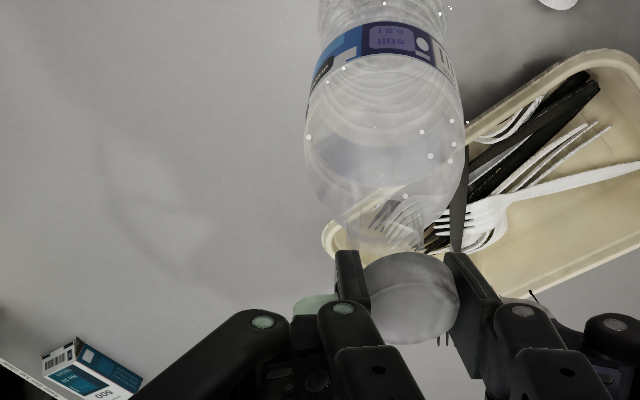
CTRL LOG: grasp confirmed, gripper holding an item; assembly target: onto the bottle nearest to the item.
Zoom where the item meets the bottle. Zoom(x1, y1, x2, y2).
zoom(340, 170, 560, 390)
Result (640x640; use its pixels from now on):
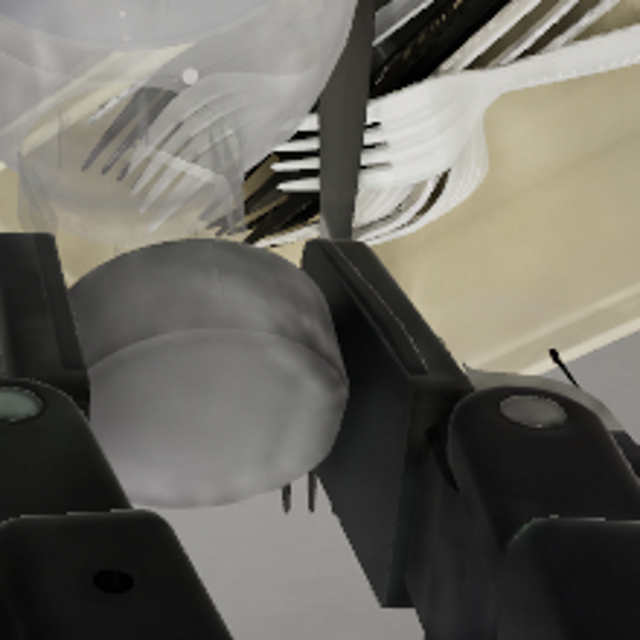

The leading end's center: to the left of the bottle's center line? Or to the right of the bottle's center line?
Right

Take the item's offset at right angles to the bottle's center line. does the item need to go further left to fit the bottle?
yes

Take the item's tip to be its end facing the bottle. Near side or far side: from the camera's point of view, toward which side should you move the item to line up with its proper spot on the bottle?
Near side

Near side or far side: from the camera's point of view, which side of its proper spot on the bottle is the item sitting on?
Far side

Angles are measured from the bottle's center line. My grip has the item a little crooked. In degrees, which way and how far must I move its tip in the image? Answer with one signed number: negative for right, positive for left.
-5°

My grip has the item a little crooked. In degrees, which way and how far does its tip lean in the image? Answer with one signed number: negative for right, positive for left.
5°

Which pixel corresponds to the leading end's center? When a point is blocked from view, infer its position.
(184, 332)

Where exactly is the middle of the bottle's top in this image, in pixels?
(130, 227)

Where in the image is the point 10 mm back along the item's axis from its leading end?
(197, 410)

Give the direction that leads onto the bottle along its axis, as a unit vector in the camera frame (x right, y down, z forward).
[0.08, -0.67, 0.74]

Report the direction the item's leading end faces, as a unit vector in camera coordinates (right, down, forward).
[-0.02, -0.66, 0.75]

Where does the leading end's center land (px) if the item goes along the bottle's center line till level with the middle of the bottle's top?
(181, 263)

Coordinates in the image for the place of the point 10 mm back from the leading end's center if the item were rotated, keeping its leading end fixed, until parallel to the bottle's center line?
(188, 411)

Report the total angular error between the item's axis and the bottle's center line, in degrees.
5
